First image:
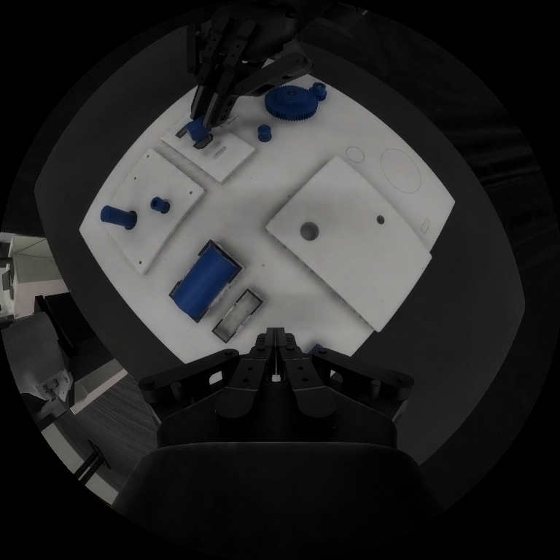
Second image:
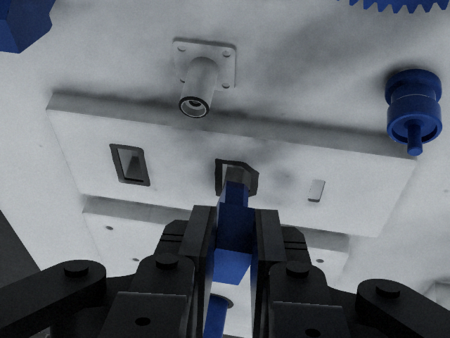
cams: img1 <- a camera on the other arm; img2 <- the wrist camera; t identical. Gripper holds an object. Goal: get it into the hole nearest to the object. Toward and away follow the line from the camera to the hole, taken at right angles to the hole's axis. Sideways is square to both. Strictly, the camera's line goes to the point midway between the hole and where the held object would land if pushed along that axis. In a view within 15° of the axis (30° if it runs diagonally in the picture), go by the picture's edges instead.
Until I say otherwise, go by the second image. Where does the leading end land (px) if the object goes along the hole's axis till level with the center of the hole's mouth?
[235, 180]
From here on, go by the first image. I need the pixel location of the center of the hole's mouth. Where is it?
[204, 141]
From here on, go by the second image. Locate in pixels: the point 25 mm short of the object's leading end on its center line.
[227, 263]
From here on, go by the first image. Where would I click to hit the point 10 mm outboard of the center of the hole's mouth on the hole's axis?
[201, 136]
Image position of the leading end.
[202, 137]
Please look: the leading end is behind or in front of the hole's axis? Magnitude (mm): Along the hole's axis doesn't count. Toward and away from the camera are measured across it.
behind, 0.4 mm
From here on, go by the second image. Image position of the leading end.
[232, 196]
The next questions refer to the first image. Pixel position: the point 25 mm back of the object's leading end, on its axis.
[196, 123]
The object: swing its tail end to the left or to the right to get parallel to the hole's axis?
left
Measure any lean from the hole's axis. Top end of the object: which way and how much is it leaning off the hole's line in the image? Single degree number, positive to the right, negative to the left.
5°
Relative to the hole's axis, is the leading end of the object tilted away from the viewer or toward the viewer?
away
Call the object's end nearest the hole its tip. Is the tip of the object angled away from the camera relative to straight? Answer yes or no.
yes
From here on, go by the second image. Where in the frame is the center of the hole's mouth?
[236, 181]
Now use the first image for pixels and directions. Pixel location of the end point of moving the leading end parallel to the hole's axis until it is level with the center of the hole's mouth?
[204, 141]
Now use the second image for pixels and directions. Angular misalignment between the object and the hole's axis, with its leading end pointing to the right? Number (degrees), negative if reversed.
-6
